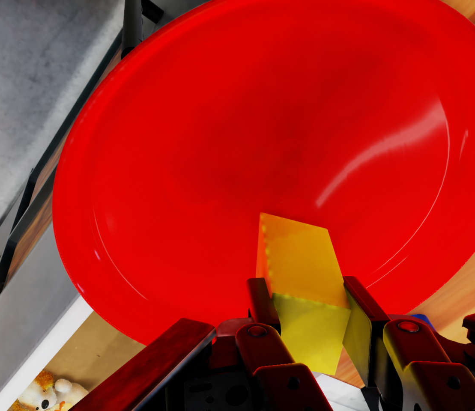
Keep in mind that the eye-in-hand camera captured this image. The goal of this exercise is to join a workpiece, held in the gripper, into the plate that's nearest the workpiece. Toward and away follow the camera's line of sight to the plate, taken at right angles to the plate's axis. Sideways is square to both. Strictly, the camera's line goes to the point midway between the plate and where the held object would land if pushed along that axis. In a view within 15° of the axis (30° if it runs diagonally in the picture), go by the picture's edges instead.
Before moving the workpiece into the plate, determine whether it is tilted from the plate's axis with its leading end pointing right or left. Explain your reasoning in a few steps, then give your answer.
Leading end at (289, 255)
30 mm back along its center line: (301, 314)
If it were straight, that would be at (312, 312)
The difference has a component of 10.8 px left
At about 2.8 px/mm, that's 10.8 / 2.8 = 3.9 mm
Its back end leans asin(3.9 / 30) = 7° that way, so its leading end points right
So: right

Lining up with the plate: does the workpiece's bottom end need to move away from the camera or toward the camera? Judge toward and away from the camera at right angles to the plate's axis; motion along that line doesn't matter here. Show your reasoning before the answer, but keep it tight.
Leading end at (289, 255), plate at (289, 227)
Gap along the axis ≈ 2.7 mm
Pushed straight in, it lands at (287, 251)
Its miss has a component of 22.0 px away from the camera
Scale that way ≈ 1.77 px/mm
Offset = 22.0 / 1.77 = 12.4 mm
So: toward
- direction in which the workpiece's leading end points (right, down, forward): [0.01, -0.62, 0.78]
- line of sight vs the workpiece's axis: 46°
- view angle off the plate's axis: 43°
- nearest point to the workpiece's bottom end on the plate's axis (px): (291, 231)
